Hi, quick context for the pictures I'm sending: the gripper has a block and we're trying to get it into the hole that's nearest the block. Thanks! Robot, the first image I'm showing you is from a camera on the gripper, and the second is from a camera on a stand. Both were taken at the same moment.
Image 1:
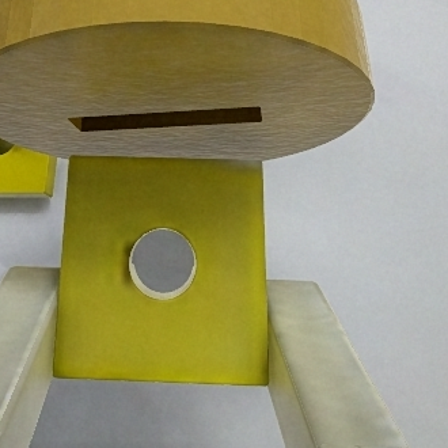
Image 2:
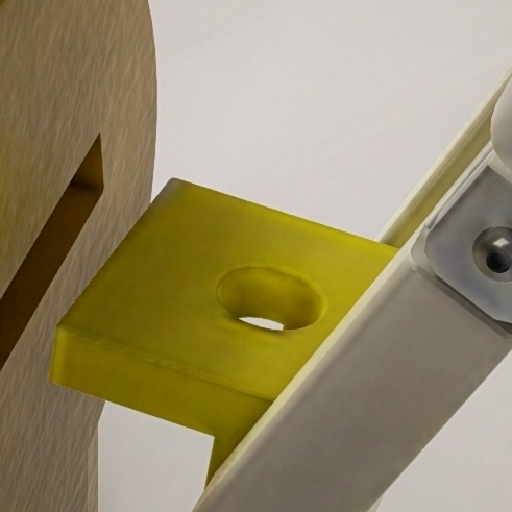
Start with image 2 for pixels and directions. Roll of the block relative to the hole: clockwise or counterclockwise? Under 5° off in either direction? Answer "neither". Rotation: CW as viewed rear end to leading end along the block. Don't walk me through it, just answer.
clockwise
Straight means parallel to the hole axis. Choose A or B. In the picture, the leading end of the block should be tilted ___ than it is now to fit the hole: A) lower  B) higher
A
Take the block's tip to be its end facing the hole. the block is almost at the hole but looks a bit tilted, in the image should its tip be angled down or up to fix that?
its tip should be angled down.
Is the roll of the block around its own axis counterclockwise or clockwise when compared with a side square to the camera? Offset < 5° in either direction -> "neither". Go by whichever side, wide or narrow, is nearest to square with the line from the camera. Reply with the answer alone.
counterclockwise
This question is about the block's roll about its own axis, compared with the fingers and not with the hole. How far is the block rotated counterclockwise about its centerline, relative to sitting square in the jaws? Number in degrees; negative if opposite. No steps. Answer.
1
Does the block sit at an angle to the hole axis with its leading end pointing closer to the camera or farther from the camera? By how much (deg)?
closer, 3°
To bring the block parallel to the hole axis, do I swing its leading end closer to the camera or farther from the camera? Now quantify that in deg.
farther, 3°
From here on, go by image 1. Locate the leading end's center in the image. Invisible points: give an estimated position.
(165, 160)
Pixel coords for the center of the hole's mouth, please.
(164, 119)
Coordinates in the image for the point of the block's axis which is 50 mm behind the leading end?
(160, 373)
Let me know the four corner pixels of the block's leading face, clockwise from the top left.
(68, 155), (262, 159), (257, 165), (74, 160)
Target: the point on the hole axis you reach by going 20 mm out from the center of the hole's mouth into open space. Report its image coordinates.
(164, 193)
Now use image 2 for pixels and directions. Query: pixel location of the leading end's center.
(112, 273)
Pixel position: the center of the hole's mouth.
(44, 260)
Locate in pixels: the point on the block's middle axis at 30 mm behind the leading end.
(293, 332)
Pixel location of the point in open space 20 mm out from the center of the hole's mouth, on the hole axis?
(165, 284)
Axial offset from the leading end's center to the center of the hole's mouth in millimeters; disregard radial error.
11.1 mm
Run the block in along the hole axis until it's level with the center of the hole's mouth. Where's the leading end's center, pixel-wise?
(44, 260)
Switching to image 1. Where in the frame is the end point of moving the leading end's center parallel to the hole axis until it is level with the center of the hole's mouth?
(165, 120)
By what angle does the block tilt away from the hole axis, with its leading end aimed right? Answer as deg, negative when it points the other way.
1
